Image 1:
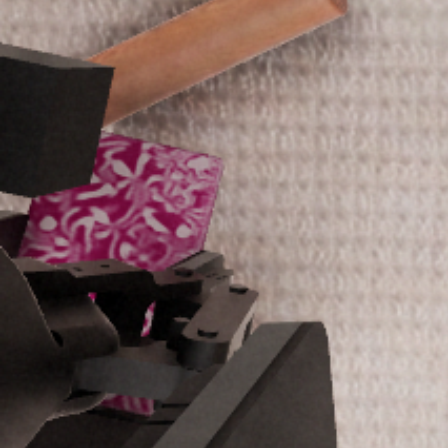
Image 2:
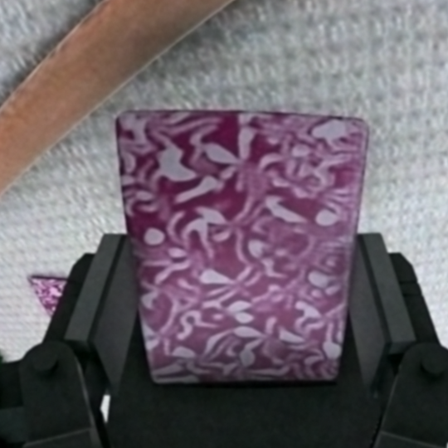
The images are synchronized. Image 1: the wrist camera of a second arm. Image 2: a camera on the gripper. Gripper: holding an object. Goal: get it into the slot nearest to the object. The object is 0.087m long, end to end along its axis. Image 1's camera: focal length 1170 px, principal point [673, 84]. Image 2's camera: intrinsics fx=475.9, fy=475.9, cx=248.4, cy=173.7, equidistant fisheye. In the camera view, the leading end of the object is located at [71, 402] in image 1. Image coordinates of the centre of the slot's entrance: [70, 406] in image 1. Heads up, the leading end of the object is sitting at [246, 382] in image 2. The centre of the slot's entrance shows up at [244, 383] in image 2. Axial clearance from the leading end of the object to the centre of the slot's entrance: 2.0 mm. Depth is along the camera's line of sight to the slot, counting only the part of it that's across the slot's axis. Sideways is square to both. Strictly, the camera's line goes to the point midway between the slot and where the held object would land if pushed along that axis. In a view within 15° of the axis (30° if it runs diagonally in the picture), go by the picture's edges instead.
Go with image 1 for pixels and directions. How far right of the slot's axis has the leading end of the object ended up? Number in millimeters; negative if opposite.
+0.1
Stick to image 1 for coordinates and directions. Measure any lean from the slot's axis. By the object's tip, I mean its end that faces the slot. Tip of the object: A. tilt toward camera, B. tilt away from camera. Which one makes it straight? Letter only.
B
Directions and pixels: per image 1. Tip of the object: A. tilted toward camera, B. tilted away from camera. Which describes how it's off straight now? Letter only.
A
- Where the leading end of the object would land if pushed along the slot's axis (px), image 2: [245, 385]
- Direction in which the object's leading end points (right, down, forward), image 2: [0.02, 0.92, 0.39]
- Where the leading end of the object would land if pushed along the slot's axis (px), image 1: [70, 407]
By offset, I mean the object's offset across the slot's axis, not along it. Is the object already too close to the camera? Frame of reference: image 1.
Yes
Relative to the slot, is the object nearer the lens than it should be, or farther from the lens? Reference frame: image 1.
Nearer
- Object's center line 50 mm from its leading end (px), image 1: [112, 248]
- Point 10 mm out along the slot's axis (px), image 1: [74, 378]
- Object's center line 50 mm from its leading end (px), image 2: [241, 250]
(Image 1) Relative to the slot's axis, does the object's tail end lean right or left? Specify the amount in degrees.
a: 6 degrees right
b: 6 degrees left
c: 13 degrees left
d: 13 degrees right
a
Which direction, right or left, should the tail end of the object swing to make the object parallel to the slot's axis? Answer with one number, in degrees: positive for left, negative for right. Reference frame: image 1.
+6
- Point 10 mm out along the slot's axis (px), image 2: [245, 371]
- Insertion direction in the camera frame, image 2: [-0.01, 0.73, 0.69]
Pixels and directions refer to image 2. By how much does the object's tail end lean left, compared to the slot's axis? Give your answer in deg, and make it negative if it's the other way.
+2
